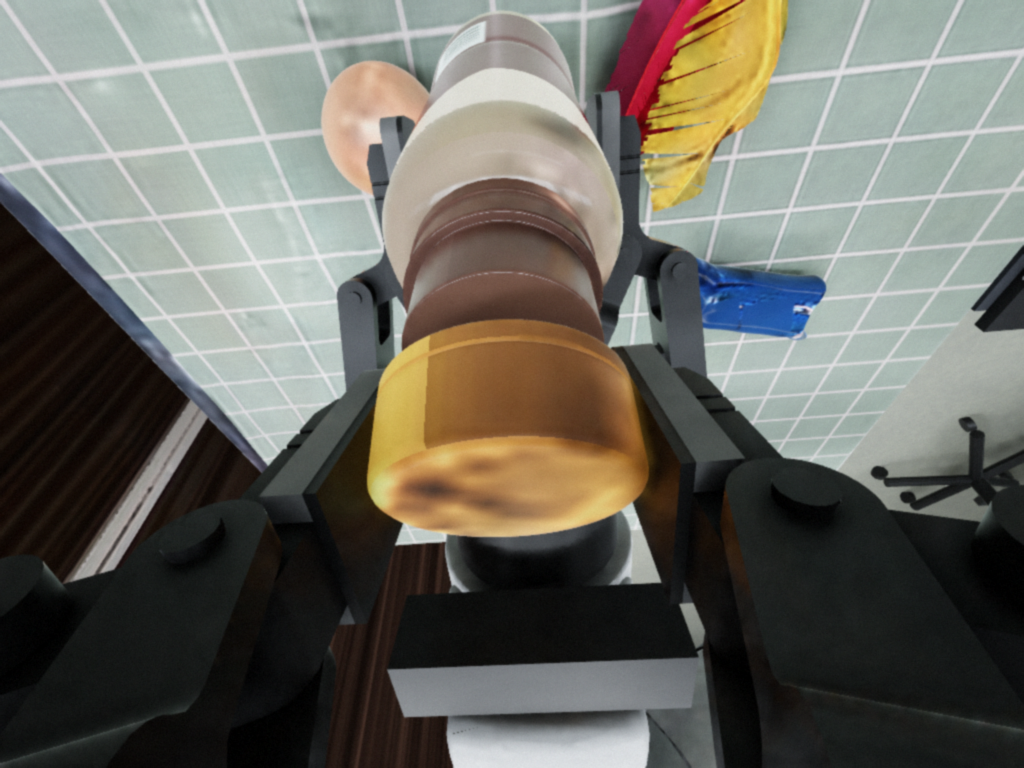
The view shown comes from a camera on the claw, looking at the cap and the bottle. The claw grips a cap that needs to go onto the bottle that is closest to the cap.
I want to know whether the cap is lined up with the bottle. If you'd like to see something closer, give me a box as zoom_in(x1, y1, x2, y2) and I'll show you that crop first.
zoom_in(310, 160, 750, 600)
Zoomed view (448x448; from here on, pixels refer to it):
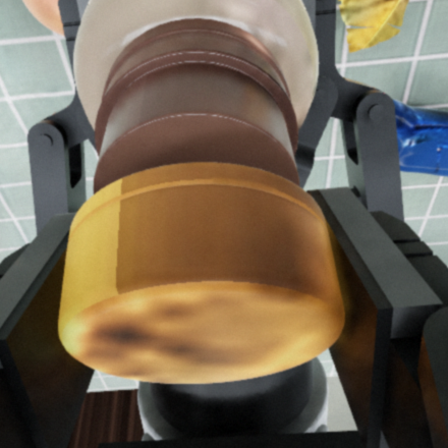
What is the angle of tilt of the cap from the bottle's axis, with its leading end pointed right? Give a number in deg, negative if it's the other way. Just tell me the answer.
-1
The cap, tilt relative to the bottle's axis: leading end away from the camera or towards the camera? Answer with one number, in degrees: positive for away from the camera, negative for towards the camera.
-9
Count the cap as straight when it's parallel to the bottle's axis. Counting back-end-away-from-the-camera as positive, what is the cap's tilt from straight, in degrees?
9 degrees
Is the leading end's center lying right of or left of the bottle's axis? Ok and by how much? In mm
right, 0.2 mm
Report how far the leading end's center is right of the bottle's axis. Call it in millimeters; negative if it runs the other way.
0.2
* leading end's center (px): [199, 246]
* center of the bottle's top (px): [196, 203]
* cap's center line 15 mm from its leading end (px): [202, 337]
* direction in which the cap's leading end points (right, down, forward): [-0.05, -0.82, 0.56]
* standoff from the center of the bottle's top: 7.8 mm
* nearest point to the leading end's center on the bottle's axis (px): [197, 237]
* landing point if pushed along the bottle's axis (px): [198, 212]
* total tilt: 9°
